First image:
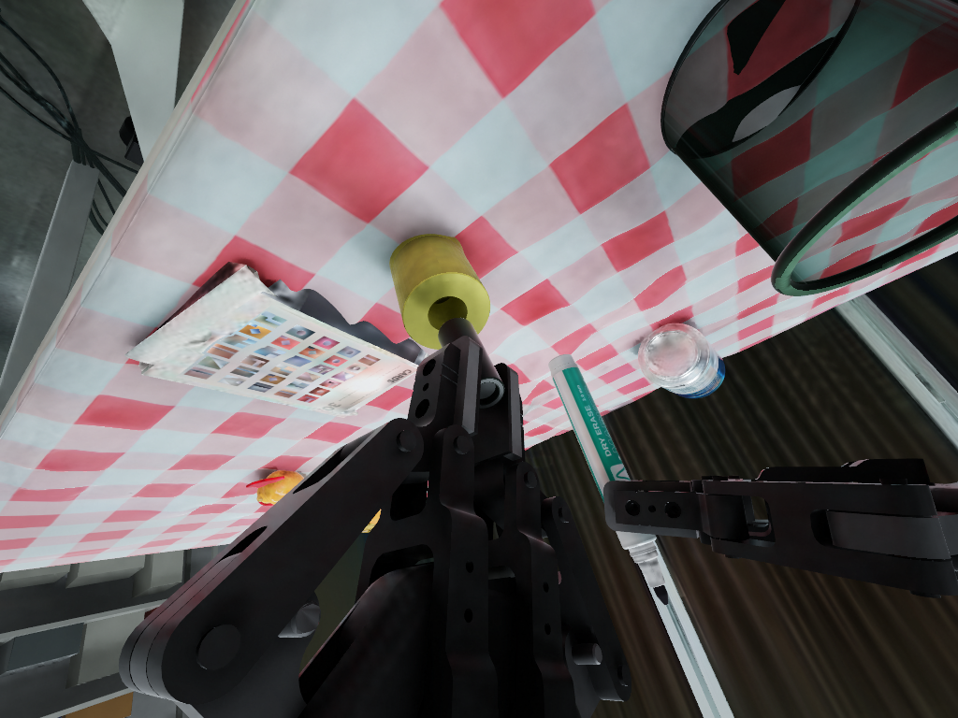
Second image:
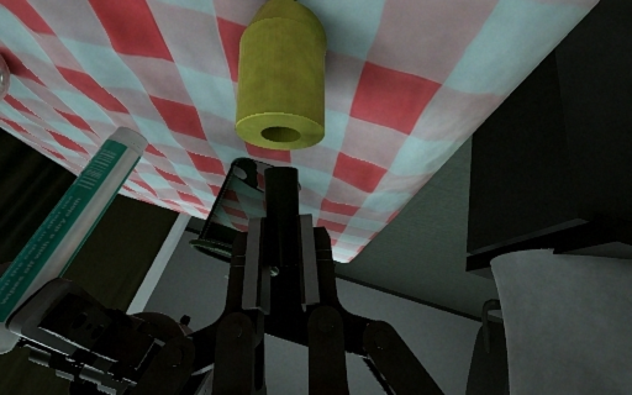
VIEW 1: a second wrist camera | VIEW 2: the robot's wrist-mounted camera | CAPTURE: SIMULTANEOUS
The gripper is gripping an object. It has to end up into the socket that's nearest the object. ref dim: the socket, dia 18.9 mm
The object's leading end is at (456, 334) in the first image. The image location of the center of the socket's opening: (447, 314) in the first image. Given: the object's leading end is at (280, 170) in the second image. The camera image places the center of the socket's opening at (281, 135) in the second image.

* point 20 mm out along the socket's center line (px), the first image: (457, 338)
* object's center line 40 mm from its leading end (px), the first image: (483, 388)
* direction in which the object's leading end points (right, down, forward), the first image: [-0.29, -0.53, 0.80]
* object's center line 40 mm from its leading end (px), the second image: (284, 256)
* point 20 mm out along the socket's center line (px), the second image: (279, 175)
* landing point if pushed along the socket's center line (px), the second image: (281, 135)
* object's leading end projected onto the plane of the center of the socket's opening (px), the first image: (447, 313)
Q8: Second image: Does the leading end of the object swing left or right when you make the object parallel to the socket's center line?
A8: right
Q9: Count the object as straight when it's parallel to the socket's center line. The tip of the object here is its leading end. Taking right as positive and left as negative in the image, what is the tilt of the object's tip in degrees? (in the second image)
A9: -4°
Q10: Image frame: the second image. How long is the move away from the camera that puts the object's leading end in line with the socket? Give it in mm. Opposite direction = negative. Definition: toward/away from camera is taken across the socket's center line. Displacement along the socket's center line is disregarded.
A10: -0.2
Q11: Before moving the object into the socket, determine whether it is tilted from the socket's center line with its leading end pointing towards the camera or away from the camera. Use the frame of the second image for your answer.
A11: towards
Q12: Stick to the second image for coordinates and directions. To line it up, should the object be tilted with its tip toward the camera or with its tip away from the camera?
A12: Tilt it 4° with its tip away from the camera.
